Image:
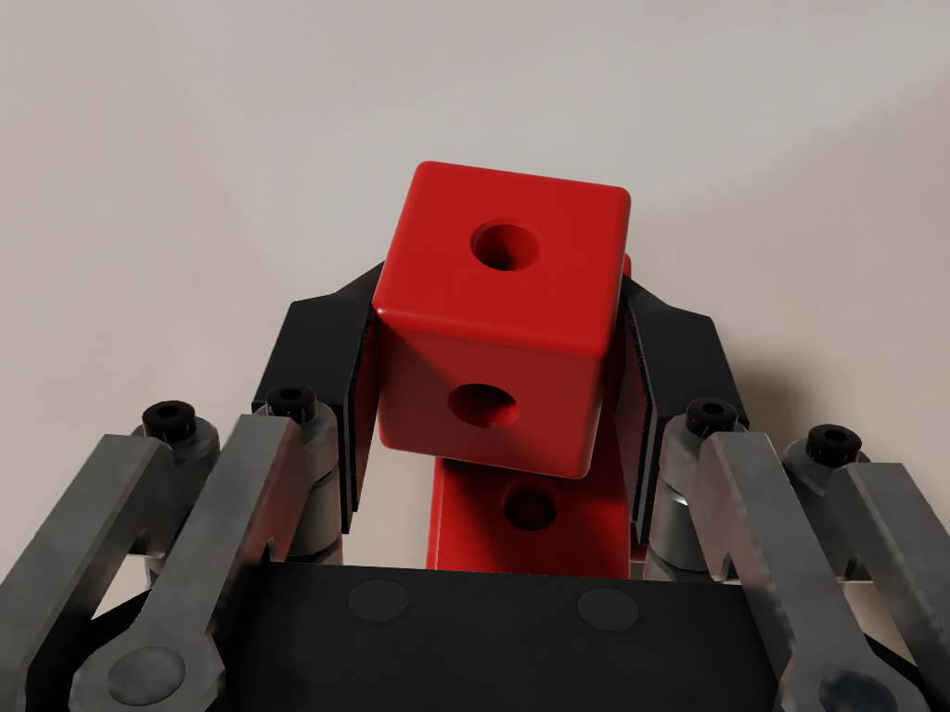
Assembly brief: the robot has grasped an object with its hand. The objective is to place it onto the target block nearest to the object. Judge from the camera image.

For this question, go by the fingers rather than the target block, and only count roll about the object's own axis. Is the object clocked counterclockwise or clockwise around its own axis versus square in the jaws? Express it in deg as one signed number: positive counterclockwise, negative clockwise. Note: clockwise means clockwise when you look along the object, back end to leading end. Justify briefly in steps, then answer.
Across its leading end, its midline runs from x=401, y=371 to x=597, y=402
Square in the fingers, that would run from x=399, y=382 to x=597, y=390
So it's rolled about 8° clockwise
So: -8
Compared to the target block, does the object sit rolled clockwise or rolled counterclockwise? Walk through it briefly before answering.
Across its leading end, its midline runs from x=401, y=371 to x=597, y=402
Matched to the target block, that would run from x=399, y=380 to x=597, y=393
So it's rolled about 7° clockwise
So: Clockwise
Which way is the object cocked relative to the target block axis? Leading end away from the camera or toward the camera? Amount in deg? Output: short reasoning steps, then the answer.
If it were straight, the object would be seen about 23° from end-on
It's seen about 37° from end-on
Its back end leans 37 - 23 = 14° away from the camera, so its leading end points toward the camera
So: Toward, 14 degrees
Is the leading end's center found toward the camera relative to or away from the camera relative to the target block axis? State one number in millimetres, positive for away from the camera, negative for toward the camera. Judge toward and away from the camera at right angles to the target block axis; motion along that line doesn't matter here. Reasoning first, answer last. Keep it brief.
Leading end at x=498, y=386, target block at x=537, y=408
Gap along the axis ≈ 7.8 mm
Pushed straight on, it lands at x=497, y=403
Its miss has a component of 2.0 px away from the camera
Scale that way ≈ 5.12 px/mm
Offset = 2.0 / 5.12 = 0.4 mm
So: +0.4
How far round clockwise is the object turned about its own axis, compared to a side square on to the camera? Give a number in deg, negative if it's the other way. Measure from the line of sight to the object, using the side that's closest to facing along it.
+7
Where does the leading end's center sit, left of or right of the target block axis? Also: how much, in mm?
Left, 7.1 mm
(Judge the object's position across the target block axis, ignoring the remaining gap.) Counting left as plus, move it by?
-7.1 mm
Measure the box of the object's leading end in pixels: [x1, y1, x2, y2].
[377, 299, 607, 486]
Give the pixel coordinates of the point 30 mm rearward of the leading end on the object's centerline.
x=505, y=267
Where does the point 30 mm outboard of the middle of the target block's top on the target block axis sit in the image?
x=545, y=335
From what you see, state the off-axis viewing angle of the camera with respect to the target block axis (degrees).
22 degrees
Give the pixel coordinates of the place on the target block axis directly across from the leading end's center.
x=539, y=391
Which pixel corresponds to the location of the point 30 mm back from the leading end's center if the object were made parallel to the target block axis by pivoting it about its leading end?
x=500, y=307
